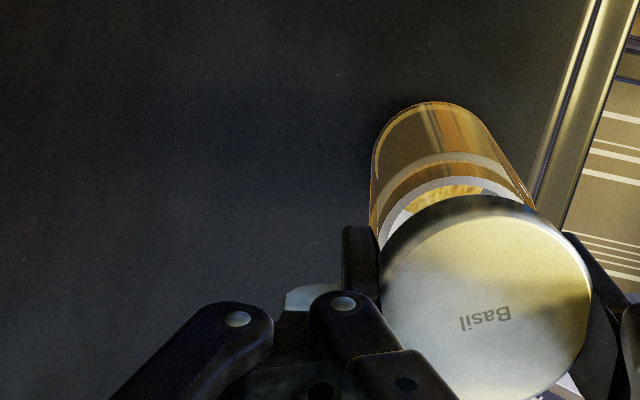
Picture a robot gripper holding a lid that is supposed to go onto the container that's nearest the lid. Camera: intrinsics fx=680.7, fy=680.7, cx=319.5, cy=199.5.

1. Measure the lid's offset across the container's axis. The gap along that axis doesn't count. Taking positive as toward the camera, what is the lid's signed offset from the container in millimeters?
-2 mm
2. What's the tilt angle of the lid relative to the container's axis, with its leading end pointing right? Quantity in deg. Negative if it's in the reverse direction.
-5
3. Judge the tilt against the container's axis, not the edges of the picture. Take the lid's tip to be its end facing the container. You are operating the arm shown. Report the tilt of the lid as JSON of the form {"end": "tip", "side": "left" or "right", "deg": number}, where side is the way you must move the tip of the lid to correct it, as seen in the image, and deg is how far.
{"end": "tip", "side": "right", "deg": 5}
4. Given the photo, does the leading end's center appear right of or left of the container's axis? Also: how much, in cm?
0.1 cm right
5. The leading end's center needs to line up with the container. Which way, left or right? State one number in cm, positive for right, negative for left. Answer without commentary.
-0.1
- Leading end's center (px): [471, 290]
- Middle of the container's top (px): [453, 235]
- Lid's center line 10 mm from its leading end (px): [481, 311]
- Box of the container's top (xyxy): [372, 157, 536, 308]
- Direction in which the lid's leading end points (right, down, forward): [0.00, -0.29, 0.96]
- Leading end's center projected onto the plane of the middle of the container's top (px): [457, 241]
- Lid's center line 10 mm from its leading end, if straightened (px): [477, 312]
